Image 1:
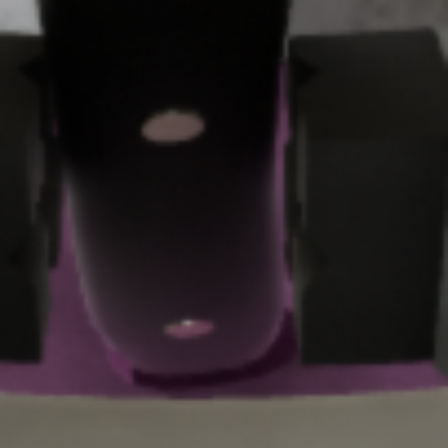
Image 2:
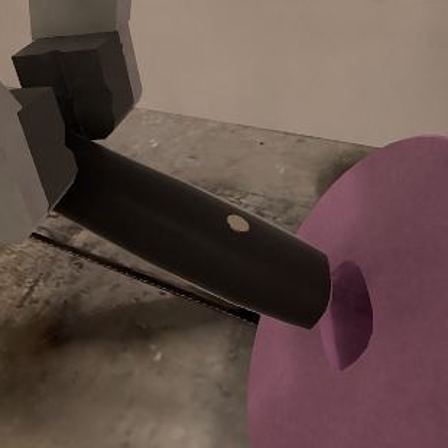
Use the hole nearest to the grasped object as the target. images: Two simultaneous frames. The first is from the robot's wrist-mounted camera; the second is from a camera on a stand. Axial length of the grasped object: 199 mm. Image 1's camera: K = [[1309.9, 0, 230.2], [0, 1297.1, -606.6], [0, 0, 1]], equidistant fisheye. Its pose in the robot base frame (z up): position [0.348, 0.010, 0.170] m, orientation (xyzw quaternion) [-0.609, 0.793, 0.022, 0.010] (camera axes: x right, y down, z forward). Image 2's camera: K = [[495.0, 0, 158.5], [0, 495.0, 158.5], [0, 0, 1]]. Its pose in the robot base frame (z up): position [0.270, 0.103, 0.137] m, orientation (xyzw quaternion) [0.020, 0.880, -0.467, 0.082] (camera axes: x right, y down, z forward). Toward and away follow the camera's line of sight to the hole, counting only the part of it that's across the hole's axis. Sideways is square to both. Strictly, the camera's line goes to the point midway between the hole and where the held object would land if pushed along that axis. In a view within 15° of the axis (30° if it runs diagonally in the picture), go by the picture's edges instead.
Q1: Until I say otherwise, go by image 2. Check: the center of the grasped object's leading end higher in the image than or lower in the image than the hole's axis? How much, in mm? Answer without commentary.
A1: 1.1 mm higher
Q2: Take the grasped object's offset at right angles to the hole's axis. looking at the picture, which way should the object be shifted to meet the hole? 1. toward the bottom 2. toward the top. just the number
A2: 1
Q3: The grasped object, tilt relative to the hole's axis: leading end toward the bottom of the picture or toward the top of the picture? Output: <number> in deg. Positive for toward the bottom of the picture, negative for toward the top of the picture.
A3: 2
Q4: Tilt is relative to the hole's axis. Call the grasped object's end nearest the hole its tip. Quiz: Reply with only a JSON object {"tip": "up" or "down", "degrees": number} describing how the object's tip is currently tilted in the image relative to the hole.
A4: {"tip": "down", "degrees": 2}
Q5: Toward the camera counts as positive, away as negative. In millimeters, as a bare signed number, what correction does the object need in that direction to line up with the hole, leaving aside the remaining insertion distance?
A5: -2.1
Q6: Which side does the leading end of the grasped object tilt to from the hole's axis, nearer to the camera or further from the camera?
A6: nearer
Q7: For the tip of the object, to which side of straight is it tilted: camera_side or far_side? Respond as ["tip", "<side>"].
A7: ["tip", "camera_side"]
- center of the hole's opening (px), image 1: x=203, y=328
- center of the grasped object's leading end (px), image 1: x=188, y=335
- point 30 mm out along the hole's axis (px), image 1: x=156, y=247
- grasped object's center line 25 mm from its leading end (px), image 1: x=184, y=249
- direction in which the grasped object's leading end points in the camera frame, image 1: [-0.01, 0.87, 0.49]
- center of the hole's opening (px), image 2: x=343, y=311
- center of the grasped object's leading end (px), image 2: x=324, y=296
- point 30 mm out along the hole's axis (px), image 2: x=193, y=243
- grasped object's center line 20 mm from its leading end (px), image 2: x=220, y=244
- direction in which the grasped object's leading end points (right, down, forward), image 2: [0.90, 0.44, -0.06]
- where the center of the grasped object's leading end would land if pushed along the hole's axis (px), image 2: x=351, y=308
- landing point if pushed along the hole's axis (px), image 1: x=196, y=347
